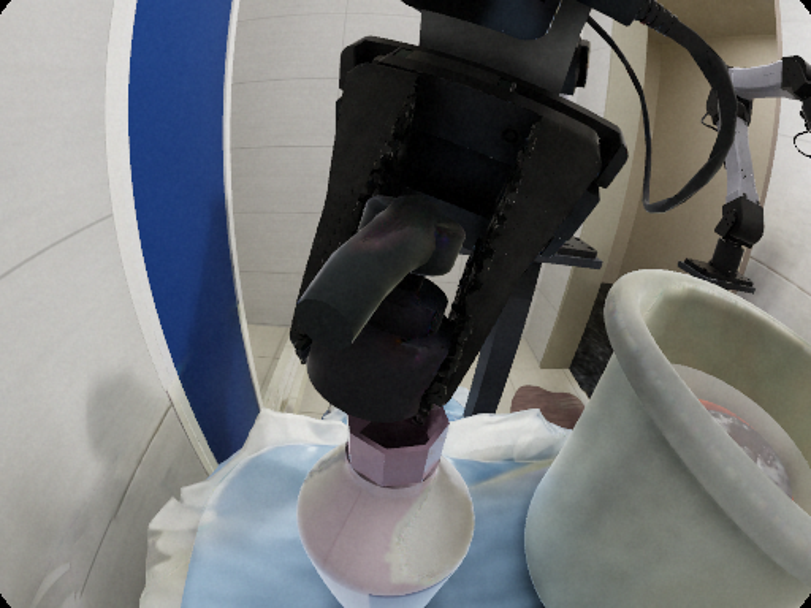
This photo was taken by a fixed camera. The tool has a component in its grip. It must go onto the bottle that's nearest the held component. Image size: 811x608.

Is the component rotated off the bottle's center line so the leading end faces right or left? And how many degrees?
14° left
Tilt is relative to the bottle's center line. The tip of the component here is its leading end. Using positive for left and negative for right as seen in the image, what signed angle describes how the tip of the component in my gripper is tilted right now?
14°
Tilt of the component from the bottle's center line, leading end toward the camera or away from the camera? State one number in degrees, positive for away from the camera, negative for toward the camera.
-2
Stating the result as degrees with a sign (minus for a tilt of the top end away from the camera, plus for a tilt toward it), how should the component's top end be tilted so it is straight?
+2°
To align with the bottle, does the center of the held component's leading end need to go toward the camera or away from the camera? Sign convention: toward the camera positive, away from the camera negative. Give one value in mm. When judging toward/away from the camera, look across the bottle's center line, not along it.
6
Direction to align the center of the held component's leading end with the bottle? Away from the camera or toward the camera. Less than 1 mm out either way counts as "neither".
toward
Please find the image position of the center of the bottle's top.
(397, 413)
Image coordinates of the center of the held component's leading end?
(369, 374)
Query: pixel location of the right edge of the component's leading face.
(429, 389)
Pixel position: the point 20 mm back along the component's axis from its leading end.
(394, 303)
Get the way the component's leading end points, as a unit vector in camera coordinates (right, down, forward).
[-0.32, 0.85, 0.42]
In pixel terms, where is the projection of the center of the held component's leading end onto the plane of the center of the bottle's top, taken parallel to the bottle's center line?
(368, 394)
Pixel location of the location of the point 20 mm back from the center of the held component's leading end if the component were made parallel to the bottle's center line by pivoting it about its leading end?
(371, 301)
